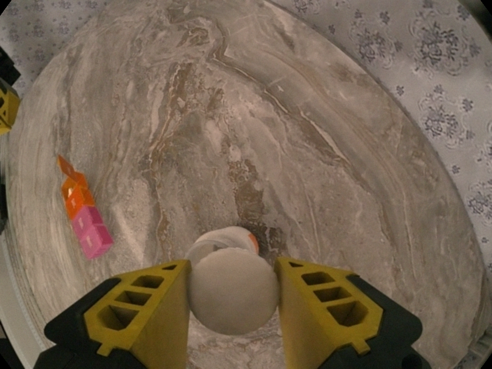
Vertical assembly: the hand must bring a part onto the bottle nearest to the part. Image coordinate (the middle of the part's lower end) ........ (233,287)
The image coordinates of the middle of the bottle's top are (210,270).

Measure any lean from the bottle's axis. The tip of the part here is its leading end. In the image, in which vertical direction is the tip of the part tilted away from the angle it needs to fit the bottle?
Down
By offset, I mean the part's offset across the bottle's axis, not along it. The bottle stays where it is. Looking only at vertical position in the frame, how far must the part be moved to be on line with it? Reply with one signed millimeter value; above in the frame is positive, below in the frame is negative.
+5.1 mm
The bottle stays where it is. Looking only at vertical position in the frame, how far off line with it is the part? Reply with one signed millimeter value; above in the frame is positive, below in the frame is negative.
-5.1 mm
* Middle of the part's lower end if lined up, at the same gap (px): (204,276)
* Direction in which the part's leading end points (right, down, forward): [-0.05, 0.30, 0.95]
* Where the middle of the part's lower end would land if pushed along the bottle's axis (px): (237,280)
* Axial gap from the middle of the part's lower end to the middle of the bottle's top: 12.1 mm
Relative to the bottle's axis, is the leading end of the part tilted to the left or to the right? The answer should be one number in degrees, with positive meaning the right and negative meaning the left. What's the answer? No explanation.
-10
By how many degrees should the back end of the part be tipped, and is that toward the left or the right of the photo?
10°, toward the left.
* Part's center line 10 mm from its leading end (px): (233,292)
